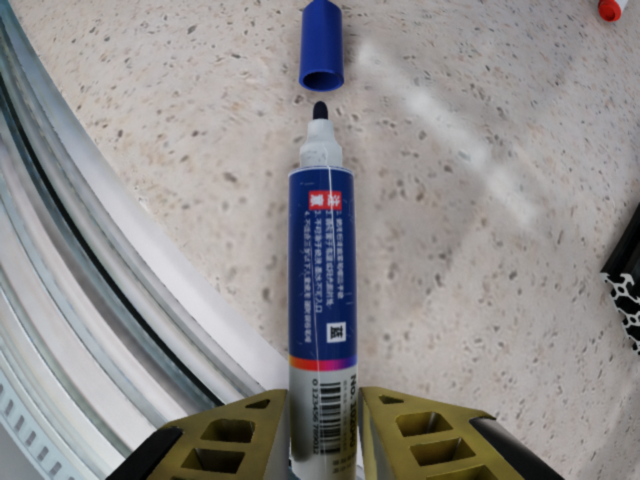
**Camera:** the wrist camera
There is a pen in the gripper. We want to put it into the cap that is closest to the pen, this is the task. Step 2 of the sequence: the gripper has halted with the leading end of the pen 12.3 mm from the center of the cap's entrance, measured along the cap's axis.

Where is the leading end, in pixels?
[320, 101]
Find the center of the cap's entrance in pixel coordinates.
[321, 81]
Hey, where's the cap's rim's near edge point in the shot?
[321, 71]
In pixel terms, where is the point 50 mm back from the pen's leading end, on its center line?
[322, 269]
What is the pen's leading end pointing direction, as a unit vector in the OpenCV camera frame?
[-0.01, -1.00, 0.10]
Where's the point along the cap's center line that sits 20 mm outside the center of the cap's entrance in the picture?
[321, 134]
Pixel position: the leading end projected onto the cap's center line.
[321, 112]
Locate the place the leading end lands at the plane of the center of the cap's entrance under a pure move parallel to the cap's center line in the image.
[320, 68]
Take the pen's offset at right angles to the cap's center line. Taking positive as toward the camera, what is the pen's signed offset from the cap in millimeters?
+8.2 mm
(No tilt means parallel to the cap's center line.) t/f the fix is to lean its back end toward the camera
false
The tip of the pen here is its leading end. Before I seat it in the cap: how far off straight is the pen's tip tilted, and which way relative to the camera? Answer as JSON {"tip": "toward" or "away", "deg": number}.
{"tip": "away", "deg": 2}
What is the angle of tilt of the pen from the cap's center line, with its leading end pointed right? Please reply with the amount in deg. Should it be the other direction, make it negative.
-1
